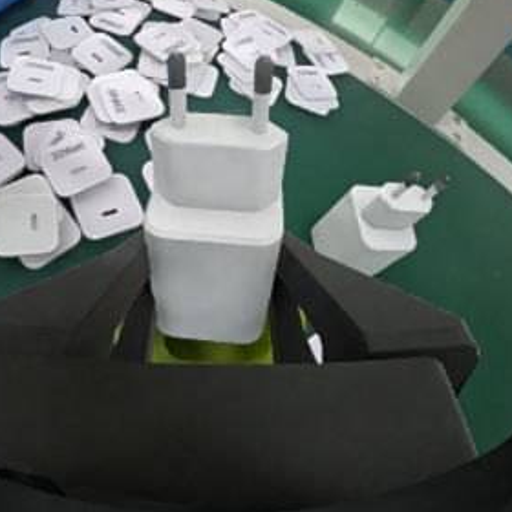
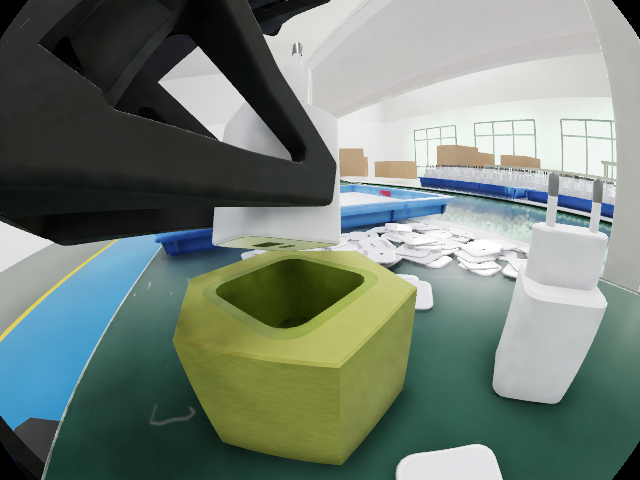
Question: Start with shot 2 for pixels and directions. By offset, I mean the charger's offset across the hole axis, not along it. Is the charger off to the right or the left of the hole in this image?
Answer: The left
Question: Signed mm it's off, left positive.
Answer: 3.4 mm
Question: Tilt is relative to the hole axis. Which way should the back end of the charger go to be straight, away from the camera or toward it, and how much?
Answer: Toward the camera, 22.5 degrees.
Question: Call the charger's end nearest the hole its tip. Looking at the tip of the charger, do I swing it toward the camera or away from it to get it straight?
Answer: Away
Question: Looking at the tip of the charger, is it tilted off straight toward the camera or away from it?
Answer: Toward
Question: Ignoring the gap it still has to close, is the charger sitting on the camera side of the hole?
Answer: No
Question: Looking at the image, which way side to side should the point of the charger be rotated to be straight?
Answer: Right
